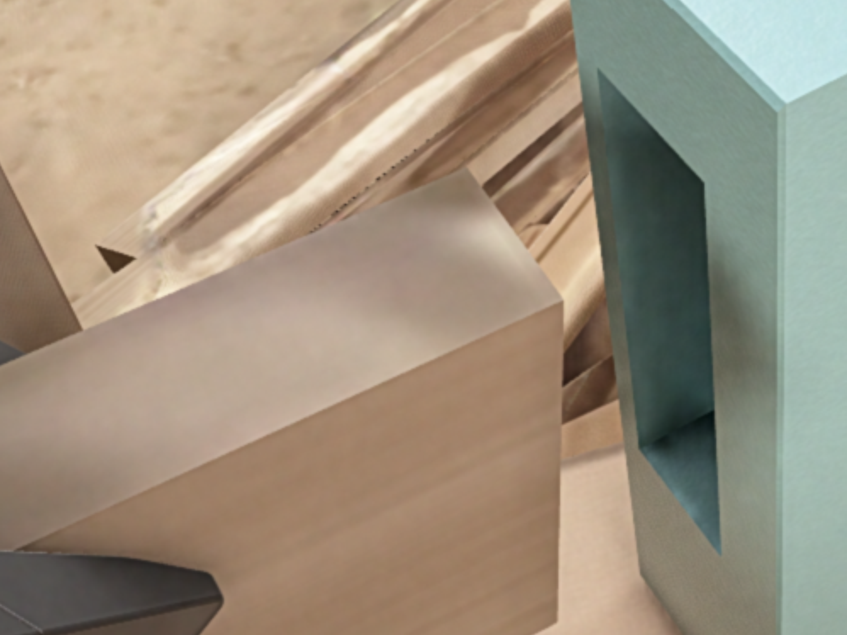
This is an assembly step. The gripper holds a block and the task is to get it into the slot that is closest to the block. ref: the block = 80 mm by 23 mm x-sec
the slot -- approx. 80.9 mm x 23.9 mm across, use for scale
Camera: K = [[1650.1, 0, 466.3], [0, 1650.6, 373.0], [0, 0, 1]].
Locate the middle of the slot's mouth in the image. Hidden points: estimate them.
(666, 339)
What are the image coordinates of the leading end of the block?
(517, 422)
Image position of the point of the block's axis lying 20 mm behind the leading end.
(385, 484)
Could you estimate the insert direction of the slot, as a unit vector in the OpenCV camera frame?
[0.88, -0.44, 0.18]
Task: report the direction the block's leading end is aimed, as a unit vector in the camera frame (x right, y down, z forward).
[0.88, -0.41, 0.25]
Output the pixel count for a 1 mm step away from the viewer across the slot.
2.2
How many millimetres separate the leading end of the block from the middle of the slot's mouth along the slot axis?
22.8 mm
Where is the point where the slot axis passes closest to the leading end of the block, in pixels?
(519, 414)
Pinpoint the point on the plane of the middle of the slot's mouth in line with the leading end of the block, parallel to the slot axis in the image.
(661, 347)
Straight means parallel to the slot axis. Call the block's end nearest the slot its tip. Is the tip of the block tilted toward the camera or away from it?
away
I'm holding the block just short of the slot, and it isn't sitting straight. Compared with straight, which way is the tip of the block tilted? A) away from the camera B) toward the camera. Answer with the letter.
A
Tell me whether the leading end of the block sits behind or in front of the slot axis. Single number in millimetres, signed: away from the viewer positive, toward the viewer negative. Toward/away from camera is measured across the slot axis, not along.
3.5
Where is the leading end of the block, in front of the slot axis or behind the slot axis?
behind
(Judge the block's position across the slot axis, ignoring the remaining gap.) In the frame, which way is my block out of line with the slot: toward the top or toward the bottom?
bottom
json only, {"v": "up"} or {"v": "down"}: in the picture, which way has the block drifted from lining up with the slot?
{"v": "down"}
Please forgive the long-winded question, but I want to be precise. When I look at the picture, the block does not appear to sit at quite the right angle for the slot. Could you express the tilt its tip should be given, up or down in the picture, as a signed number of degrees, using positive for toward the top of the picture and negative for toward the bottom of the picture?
+2°
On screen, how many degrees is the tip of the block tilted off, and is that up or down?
2°, down
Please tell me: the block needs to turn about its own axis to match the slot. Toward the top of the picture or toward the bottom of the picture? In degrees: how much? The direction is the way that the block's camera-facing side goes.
5° up
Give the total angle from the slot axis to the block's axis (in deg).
4
